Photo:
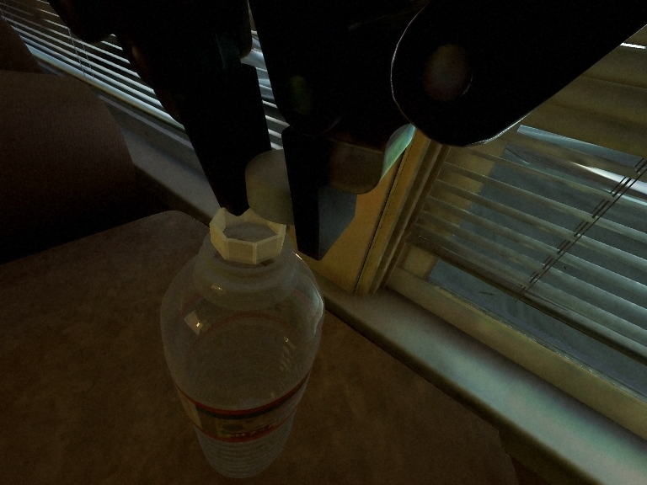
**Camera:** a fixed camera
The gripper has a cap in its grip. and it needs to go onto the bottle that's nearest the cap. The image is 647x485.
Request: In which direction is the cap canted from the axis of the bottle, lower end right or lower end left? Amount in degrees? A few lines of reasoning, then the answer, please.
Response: Lower end at [292, 198]
10 mm back along its center line: [293, 169]
If it were straight, that would be at [296, 168]
The difference has a component of 3.4 px left
At about 3.4 px/mm, that's 3.4 / 3.4 = 1.0 mm
Its back end leans asin(1.0 / 10) = 6° that way, so its lower end points right
Final answer: Right, 6°
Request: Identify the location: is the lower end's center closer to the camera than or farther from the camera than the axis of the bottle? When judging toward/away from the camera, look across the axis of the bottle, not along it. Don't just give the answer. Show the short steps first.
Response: Lower end at [292, 198], bottle at [250, 221]
Gap along the axis ≈ 6.1 mm
Pushed straight on, it lands at [290, 213]
Its miss has a component of 11.2 px farther from the camera
Scale that way ≈ 1.76 px/mm
Offset = 11.2 / 1.76 = 6.4 mm
Final answer: Farther
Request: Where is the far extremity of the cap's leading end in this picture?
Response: [292, 176]
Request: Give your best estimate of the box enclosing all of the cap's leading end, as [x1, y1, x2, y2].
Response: [247, 176, 336, 225]
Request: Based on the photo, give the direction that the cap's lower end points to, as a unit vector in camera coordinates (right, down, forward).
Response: [-0.09, 0.73, 0.68]
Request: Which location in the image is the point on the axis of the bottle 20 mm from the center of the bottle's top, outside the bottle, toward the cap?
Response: [250, 158]
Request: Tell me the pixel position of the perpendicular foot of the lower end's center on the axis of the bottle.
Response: [250, 204]
